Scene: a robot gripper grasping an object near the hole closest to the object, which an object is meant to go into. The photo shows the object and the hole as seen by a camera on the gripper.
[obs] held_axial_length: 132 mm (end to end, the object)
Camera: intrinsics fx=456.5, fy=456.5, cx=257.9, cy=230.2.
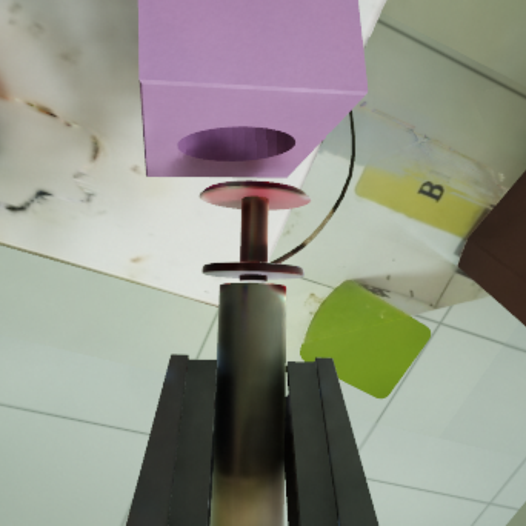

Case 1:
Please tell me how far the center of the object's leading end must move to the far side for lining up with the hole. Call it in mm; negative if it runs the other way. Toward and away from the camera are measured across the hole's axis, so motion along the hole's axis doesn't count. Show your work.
Leading end at (255, 192), hole at (237, 145)
Gap along the axis ≈ 12.7 mm
Pushed straight in, it lands at (253, 152)
Its miss has a component of 7.5 px to the far side
Scale that way ≈ 1.16 px/mm
Offset = 7.5 / 1.16 = 6.5 mm
Answer: -6.5
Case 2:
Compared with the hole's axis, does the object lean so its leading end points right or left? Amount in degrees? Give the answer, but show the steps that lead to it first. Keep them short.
Leading end at (255, 192)
50 mm back along its center line: (251, 362)
If it were straight, that would be at (265, 361)
The difference has a component of 14.3 px left
At about 3.52 px/mm, that's 14.3 / 3.52 = 4.1 mm
Its rear end leans asin(4.1 / 50) = 5° that way, so its leading end points right
Answer: Right, 5 degrees
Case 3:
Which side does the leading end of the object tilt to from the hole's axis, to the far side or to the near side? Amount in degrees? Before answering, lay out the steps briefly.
If it were straight, the object would be seen about 75° from end-on
It's seen about 74° from end-on
Its rear end leans 75 - 74 = 1° to the near side, so its leading end points to the far side
Answer: Far side, 1 degree
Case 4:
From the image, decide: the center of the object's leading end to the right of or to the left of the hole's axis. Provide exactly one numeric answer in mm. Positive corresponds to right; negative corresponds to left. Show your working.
Leading end at (255, 192), hole at (237, 145)
Gap along the axis ≈ 12.7 mm
Pushed straight in, it lands at (253, 152)
Its miss has a component of 15.7 px right
Scale that way ≈ 3.31 px/mm
Offset = 15.7 / 3.31 = 4.7 mm
Answer: +4.7
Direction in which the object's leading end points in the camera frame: [0.02, -0.98, 0.20]
